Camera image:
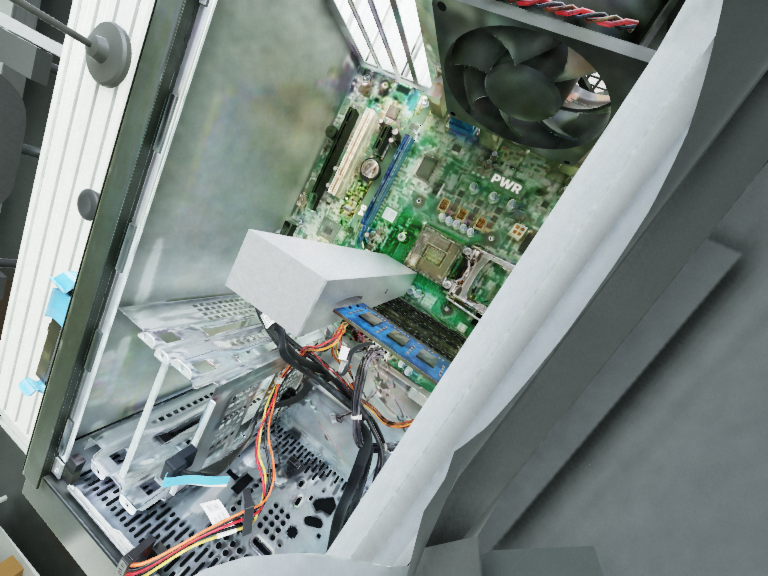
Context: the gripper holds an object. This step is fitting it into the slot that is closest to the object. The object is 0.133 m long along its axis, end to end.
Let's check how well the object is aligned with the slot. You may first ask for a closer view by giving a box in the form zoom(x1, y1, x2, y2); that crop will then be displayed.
zoom(320, 220, 500, 400)
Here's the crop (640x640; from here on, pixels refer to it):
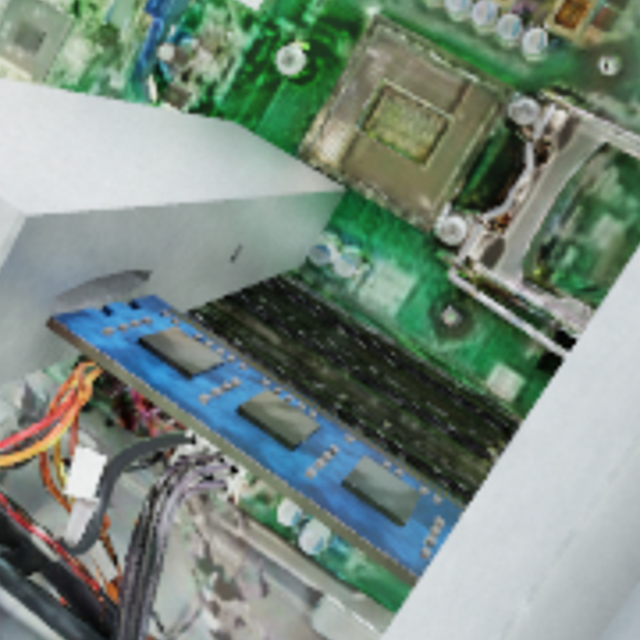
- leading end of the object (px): x=105, y=308
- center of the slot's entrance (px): x=105, y=289
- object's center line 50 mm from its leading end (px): x=434, y=536
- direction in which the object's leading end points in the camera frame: [-0.81, -0.52, 0.27]
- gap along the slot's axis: 1 mm
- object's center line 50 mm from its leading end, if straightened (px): x=436, y=528
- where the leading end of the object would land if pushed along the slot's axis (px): x=96, y=302

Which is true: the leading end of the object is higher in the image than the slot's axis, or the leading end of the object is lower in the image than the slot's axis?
lower

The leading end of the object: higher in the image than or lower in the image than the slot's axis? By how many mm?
lower, 2 mm

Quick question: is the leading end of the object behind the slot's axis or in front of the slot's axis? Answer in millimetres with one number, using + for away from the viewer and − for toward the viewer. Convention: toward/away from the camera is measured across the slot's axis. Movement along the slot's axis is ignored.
0

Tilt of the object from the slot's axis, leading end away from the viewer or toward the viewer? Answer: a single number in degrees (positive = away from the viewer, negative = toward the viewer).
3

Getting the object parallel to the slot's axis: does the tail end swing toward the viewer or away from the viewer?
away

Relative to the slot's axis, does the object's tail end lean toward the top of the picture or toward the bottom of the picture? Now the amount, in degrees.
down, 1 degree
